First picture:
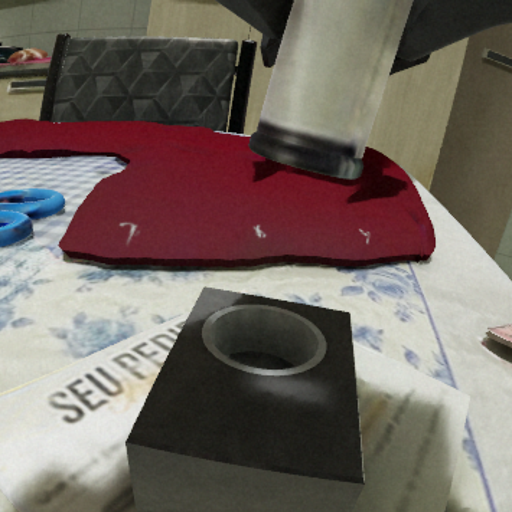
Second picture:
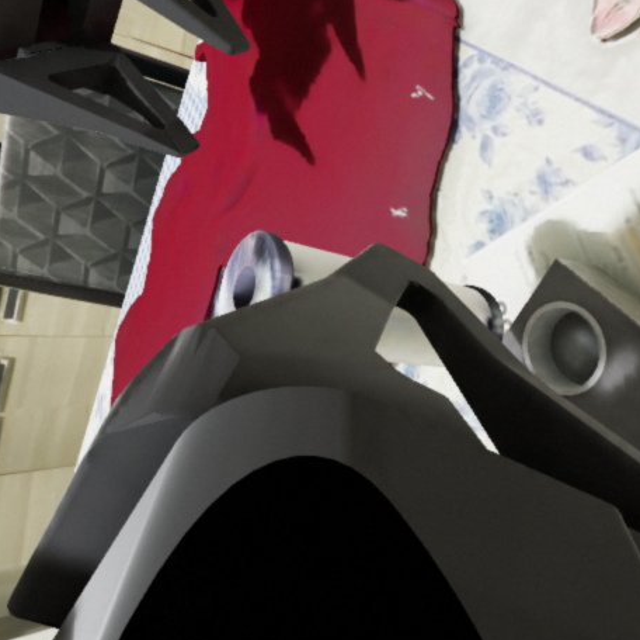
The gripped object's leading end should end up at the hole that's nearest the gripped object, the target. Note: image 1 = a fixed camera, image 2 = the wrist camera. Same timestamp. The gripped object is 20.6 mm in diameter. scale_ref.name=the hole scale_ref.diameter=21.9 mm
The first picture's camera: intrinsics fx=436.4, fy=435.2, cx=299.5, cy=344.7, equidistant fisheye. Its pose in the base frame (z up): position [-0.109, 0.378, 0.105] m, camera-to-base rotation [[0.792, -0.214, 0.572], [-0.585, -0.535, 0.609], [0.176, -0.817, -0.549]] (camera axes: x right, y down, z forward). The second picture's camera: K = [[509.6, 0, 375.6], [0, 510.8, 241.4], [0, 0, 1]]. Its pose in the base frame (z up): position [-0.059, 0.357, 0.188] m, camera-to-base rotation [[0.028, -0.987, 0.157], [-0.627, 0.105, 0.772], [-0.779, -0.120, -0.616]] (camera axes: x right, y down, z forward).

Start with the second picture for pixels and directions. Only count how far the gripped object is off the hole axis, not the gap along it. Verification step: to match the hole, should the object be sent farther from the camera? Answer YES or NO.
NO
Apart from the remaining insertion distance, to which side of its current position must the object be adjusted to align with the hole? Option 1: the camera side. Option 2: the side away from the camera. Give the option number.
1
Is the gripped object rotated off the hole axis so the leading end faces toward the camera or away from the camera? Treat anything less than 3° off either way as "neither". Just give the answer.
neither
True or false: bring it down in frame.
True
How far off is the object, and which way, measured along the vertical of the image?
5 mm toward the top
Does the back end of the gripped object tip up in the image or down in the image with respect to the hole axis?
up
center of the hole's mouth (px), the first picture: (264, 335)
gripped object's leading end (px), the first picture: (304, 162)
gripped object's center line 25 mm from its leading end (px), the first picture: (343, 31)
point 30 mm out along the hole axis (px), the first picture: (289, 190)
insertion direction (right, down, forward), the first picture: [-0.18, 0.82, 0.55]
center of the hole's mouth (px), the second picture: (561, 347)
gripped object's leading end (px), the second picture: (469, 328)
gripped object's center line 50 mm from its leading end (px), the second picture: (290, 297)
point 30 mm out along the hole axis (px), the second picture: (491, 348)
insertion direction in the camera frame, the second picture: [0.78, 0.12, 0.62]
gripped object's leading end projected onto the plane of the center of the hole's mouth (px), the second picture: (550, 330)
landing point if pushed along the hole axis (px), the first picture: (274, 323)
